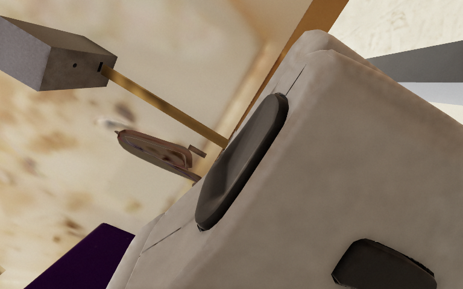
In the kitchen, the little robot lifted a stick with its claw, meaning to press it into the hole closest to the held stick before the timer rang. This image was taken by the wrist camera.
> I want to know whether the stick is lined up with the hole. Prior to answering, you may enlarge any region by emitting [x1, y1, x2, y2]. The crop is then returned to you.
[50, 30, 150, 130]
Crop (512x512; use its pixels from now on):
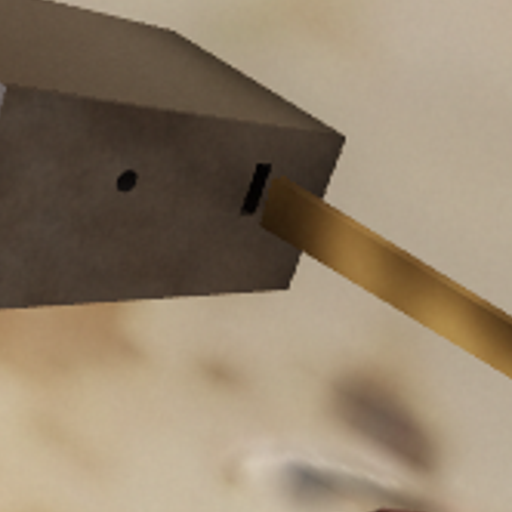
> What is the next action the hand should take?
Roll the stick 7 degrees clockwise, as seen from its tail end. Shift the stick 0.0032 m to the far side. Then push it straight in.
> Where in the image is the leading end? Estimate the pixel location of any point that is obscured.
(272, 201)
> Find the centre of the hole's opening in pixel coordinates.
(255, 189)
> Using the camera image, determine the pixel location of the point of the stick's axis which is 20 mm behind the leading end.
(375, 264)
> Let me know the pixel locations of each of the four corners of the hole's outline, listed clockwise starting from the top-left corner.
(257, 163), (272, 164), (253, 215), (239, 214)
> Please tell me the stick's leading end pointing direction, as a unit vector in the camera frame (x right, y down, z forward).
[-0.85, -0.52, -0.08]
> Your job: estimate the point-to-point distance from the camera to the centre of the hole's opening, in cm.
23.3 cm
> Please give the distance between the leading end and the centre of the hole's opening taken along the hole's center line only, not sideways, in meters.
0.0051
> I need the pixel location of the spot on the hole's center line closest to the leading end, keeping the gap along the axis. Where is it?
(282, 205)
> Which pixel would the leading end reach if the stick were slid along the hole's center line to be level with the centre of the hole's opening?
(245, 185)
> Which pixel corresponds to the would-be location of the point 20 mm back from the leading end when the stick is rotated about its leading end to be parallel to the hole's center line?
(376, 264)
